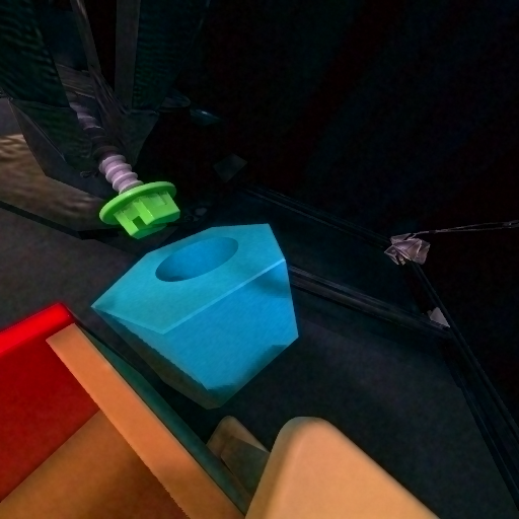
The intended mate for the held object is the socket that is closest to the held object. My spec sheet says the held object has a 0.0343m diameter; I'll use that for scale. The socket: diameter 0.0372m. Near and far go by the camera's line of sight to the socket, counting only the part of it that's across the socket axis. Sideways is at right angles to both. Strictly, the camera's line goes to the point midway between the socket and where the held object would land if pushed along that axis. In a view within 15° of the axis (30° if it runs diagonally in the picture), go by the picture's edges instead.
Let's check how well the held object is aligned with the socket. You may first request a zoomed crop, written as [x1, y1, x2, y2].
[40, 0, 340, 300]
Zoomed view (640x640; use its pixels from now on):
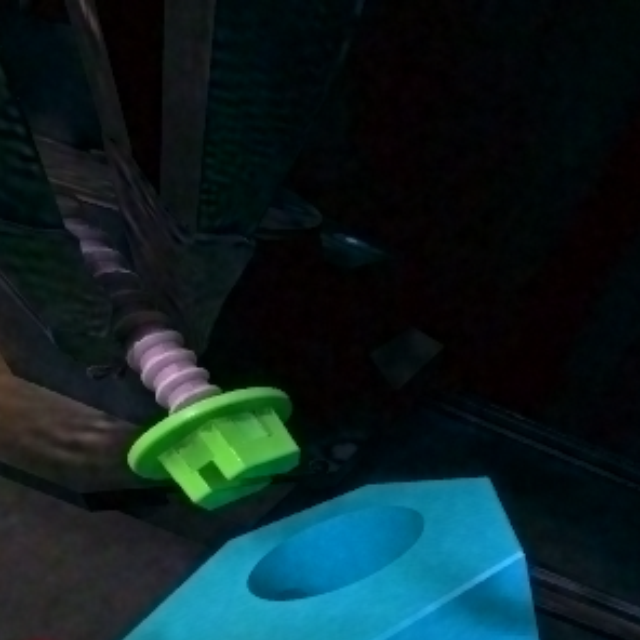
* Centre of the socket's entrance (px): (339, 544)
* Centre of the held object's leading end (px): (253, 481)
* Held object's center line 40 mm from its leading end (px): (126, 309)
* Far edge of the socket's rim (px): (323, 521)
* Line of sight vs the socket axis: 68.3°
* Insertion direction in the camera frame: [0.22, 0.84, 0.49]
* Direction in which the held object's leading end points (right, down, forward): [0.51, 0.83, 0.24]
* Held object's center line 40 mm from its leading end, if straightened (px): (138, 268)
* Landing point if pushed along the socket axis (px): (282, 534)

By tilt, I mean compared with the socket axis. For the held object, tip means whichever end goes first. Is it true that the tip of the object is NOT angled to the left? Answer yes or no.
yes

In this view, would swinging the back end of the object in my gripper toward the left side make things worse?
Yes

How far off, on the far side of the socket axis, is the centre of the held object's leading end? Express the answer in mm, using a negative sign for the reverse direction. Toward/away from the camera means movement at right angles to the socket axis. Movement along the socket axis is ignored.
+21.4

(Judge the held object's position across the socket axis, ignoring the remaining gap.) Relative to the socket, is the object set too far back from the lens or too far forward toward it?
Too far back from the lens, 21.4 mm.

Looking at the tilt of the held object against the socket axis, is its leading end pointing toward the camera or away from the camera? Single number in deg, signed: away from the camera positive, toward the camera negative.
-20.1

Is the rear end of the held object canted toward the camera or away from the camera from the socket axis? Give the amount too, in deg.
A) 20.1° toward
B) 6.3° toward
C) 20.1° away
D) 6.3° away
C
